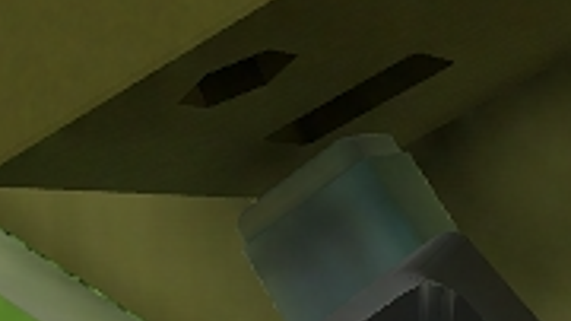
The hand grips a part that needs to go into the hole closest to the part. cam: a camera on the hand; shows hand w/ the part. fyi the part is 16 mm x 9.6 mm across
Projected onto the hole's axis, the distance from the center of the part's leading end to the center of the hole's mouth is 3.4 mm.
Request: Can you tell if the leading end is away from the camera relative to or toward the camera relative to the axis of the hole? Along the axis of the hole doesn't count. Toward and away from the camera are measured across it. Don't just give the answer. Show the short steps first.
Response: Leading end at (308, 173), hole at (358, 101)
Gap along the axis ≈ 3.4 mm
Pushed straight in, it lands at (294, 141)
Its miss has a component of 10.8 px away from the camera
Scale that way ≈ 2.56 px/mm
Offset = 10.8 / 2.56 = 4.2 mm
Answer: Away
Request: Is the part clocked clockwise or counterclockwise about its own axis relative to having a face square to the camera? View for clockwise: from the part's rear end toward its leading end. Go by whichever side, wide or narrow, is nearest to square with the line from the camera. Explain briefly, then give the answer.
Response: Across its leading end, its midline runs from (251, 216) to (368, 129)
Square to the camera, that would run from (239, 215) to (377, 132)
So it's rolled about 26° counterclockwise
Answer: Counterclockwise
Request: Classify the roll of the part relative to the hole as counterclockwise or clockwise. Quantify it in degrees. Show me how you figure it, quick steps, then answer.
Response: Across its leading end, its midline runs from (251, 216) to (368, 129)
Matched to the hole, that would run from (248, 216) to (371, 129)
So it's rolled about 6° counterclockwise
Answer: Counterclockwise, 6°
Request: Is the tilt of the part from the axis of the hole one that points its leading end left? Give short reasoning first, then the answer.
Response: Leading end at (308, 173)
10 mm back along its center line: (364, 265)
If it were straight, that would be at (352, 271)
The difference has a component of 13.2 px right
At about 10.93 px/mm, that's 13.2 / 10.93 = 1.2 mm
Its rear end leans asin(1.2 / 10) = 7° that way, so its leading end points left
Answer: Yes
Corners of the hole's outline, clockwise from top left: (259, 140), (415, 51), (456, 62), (307, 145)
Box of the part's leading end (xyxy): [227, 127, 389, 220]
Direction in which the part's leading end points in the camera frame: [-0.48, -0.82, 0.32]
